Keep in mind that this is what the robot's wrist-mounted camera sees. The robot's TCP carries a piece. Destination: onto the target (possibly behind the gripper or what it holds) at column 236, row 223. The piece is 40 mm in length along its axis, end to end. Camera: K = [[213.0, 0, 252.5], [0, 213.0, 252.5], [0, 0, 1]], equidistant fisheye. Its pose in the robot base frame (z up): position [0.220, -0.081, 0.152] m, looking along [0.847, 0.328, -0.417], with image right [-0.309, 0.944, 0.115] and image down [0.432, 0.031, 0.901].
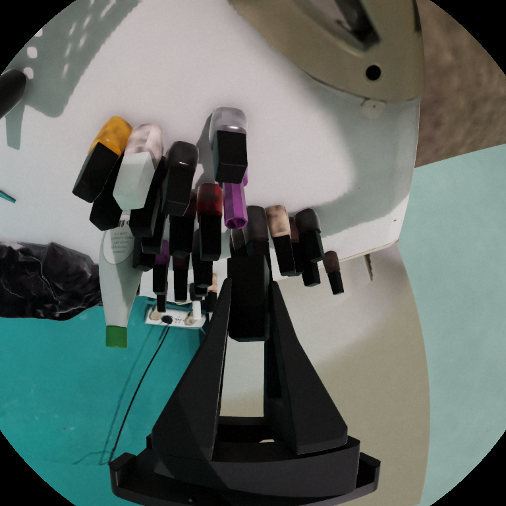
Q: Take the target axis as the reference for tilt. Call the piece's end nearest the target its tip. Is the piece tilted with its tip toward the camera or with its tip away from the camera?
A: It's tilted 7° with its tip away from the camera.

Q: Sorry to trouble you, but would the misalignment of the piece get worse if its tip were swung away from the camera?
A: Yes

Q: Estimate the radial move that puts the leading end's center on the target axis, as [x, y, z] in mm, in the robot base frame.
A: [7.7, -2.8, 0.0]

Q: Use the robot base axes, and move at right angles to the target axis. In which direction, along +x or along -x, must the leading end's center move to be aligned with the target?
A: +x

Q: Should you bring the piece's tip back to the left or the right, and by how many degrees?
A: The left, 6°

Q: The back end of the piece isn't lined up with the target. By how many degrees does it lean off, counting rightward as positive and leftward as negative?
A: -6°

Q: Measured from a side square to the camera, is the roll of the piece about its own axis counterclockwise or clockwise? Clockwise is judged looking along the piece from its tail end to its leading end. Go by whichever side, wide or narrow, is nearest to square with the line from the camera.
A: Counterclockwise

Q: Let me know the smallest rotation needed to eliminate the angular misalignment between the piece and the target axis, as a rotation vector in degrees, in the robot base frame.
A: [-8, 5, 0]

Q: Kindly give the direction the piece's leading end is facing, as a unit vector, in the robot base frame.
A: [0.08, 0.13, -0.99]

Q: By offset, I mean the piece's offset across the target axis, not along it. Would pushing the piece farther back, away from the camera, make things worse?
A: No

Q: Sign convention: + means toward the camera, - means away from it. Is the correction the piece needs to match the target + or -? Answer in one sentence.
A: The correction is -.
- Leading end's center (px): (249, 265)
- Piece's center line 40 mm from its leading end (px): (249, 339)
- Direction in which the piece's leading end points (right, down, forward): [-0.01, -0.85, 0.52]
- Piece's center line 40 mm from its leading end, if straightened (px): (258, 340)
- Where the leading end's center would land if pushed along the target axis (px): (243, 216)
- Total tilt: 9°
